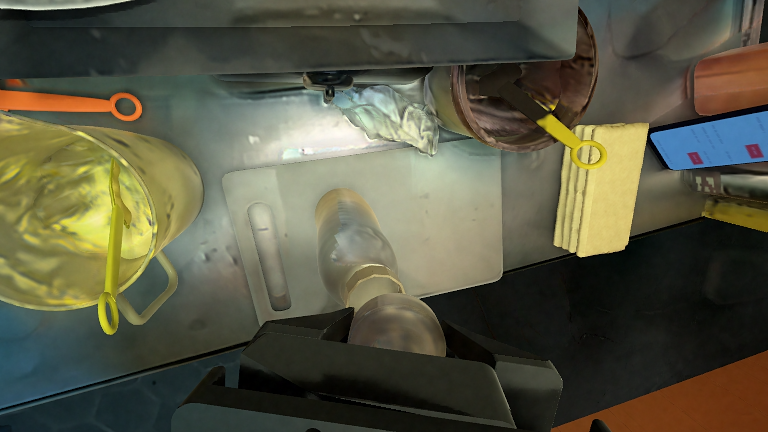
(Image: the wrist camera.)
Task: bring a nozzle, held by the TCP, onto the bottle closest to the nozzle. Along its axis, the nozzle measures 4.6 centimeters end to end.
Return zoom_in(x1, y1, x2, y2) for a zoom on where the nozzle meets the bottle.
zoom_in(300, 200, 510, 410)
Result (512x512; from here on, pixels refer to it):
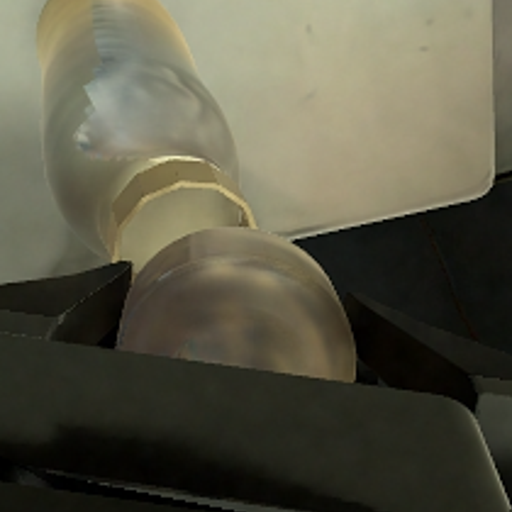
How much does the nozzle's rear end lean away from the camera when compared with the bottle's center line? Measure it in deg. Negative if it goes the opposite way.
-11.8
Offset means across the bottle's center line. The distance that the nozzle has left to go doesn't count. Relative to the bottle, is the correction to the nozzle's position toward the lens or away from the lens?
Away from the lens
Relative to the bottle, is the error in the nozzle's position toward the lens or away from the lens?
Toward the lens
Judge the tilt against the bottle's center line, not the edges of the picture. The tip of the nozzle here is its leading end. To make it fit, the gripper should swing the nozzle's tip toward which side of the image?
Left
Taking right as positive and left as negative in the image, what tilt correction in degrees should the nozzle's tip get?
-11.8°
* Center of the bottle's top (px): [187, 250]
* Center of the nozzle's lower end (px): [232, 325]
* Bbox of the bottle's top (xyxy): [112, 181, 259, 316]
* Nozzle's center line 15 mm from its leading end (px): [230, 363]
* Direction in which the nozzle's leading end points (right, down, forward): [0.05, -0.15, 0.99]
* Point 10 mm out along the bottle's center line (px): [195, 269]
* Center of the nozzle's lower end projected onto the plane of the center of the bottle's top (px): [184, 210]
